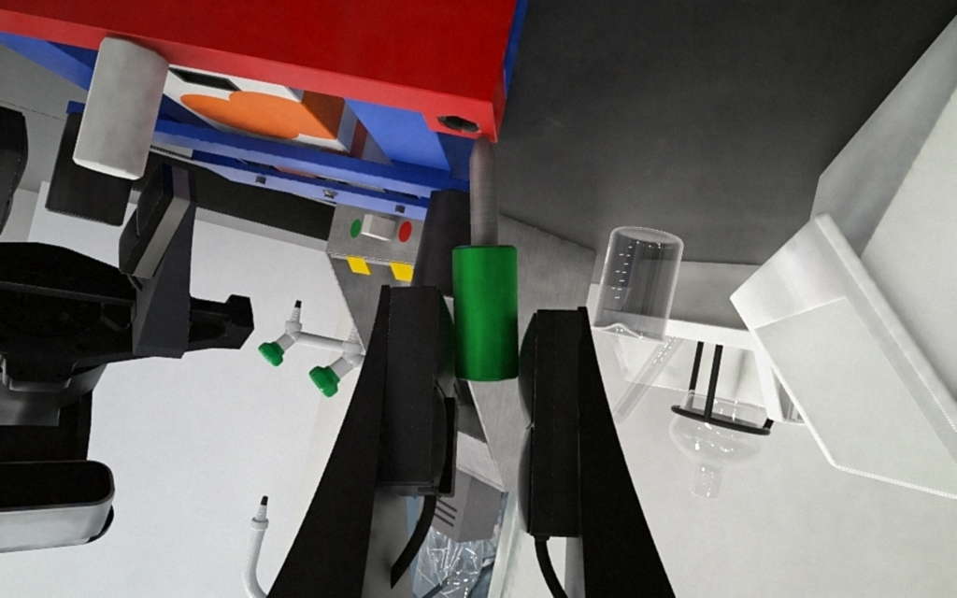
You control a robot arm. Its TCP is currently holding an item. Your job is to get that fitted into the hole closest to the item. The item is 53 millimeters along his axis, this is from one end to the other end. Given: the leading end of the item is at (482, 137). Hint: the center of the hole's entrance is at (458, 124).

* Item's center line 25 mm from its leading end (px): (485, 251)
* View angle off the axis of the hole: 73°
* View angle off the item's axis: 76°
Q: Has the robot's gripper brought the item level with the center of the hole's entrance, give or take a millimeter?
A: Yes
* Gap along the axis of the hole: 0.7 mm
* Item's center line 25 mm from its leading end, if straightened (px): (458, 248)
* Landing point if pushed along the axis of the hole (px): (483, 134)
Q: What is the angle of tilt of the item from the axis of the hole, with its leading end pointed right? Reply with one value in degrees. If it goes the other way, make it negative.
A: -14
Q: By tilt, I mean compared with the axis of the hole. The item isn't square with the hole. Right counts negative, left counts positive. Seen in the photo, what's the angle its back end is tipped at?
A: -14°
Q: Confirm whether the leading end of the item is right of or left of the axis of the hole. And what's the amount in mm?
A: Right, 5.6 mm
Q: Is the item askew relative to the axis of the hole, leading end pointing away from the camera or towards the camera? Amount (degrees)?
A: Towards, 2°
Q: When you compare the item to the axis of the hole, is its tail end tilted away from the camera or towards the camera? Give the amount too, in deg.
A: Away, 2°
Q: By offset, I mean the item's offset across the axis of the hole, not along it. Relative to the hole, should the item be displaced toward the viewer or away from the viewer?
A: Toward the viewer
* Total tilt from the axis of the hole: 14°
